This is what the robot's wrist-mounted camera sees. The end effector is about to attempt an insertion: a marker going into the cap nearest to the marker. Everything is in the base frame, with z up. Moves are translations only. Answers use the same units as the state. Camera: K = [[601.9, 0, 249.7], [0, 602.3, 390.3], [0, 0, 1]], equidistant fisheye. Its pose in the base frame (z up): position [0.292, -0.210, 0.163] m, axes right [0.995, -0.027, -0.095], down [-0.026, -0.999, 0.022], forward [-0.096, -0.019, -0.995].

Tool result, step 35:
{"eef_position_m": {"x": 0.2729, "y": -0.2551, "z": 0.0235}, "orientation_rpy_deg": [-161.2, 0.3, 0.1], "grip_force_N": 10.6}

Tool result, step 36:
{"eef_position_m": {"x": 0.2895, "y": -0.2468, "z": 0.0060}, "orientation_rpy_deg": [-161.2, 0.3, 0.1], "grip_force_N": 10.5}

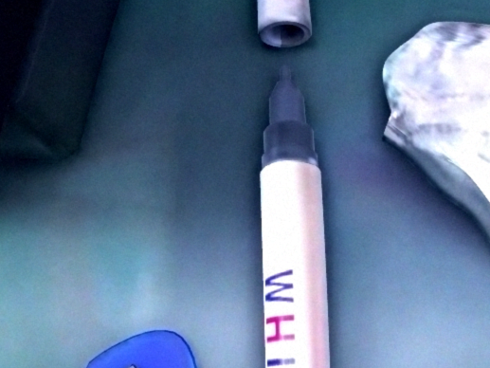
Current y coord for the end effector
-0.2468 m
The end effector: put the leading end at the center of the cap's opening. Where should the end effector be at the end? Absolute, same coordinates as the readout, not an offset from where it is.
{"x": 0.2902, "y": -0.2372, "z": 0.0078}
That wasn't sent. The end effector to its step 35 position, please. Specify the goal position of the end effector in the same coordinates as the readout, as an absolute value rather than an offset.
{"x": 0.2729, "y": -0.2551, "z": 0.0235}
